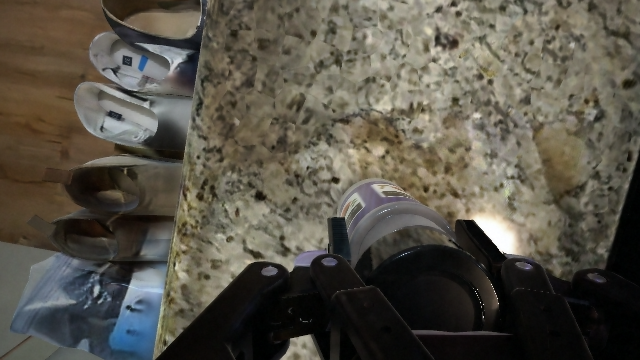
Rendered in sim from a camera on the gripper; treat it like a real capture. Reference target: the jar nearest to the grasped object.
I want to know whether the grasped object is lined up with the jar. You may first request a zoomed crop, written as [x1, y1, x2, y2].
[360, 170, 550, 360]
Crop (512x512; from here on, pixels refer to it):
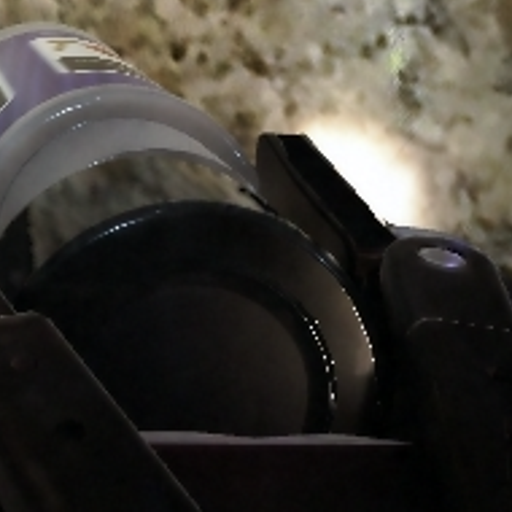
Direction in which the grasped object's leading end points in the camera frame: [-0.01, -0.11, 0.99]
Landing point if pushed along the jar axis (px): (130, 304)
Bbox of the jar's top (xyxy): [10, 148, 292, 420]
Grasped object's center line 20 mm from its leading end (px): (185, 392)
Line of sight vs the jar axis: 25.1°
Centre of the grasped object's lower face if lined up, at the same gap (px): (164, 305)
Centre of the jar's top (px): (151, 286)
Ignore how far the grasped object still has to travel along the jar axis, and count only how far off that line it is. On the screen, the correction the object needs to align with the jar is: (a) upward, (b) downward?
(a) upward
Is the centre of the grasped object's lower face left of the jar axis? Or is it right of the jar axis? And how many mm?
Left, 2.8 mm
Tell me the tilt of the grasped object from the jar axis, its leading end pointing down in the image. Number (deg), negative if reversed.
1.0
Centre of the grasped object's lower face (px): (142, 323)
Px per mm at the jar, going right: 7.3
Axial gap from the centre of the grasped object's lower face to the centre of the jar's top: 6.7 mm
